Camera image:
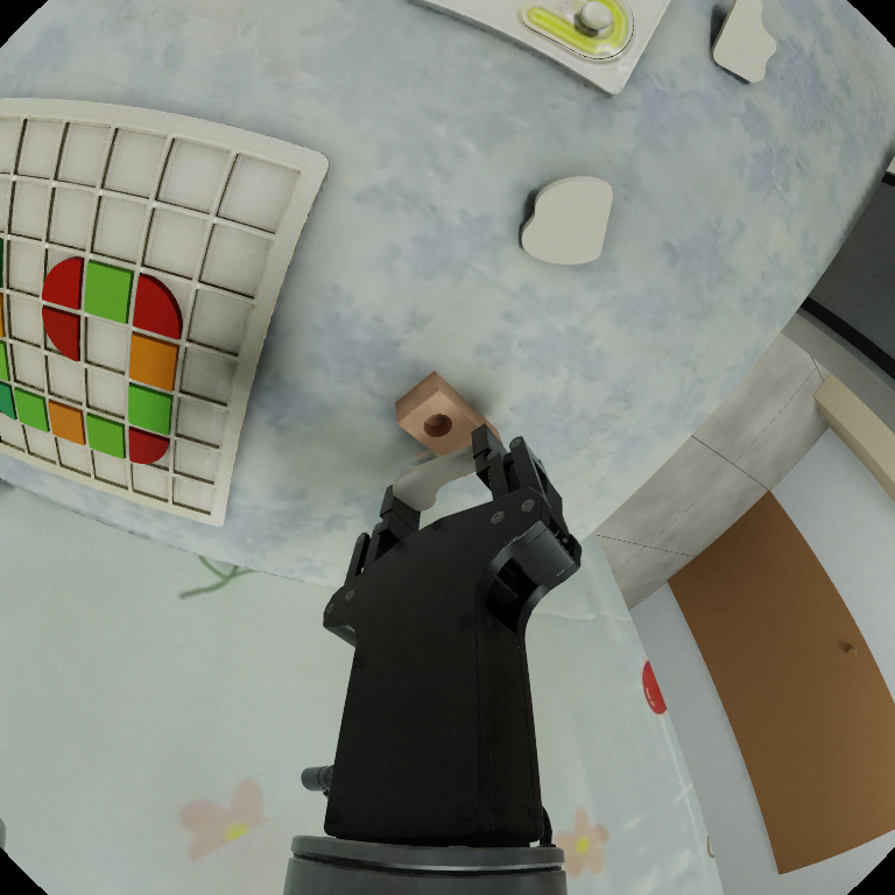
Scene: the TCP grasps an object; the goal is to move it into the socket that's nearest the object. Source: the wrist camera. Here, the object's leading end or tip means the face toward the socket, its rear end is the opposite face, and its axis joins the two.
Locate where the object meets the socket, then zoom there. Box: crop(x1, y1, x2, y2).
crop(360, 390, 480, 510)
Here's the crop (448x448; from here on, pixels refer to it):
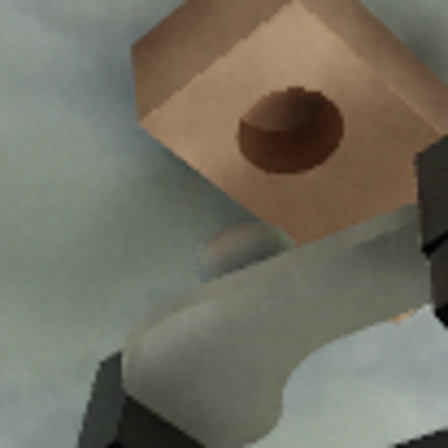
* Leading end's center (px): (243, 245)
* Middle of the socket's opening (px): (290, 132)
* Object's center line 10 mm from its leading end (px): (254, 303)
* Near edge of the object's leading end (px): (236, 214)
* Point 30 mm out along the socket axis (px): (325, 293)
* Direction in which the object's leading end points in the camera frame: [-0.16, -0.66, 0.73]
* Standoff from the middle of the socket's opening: 16.3 mm
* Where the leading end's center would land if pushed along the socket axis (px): (229, 161)
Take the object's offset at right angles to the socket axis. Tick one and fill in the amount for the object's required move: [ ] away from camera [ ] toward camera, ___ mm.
Toward camera, 2.9 mm
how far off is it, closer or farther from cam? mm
farther, 2.9 mm
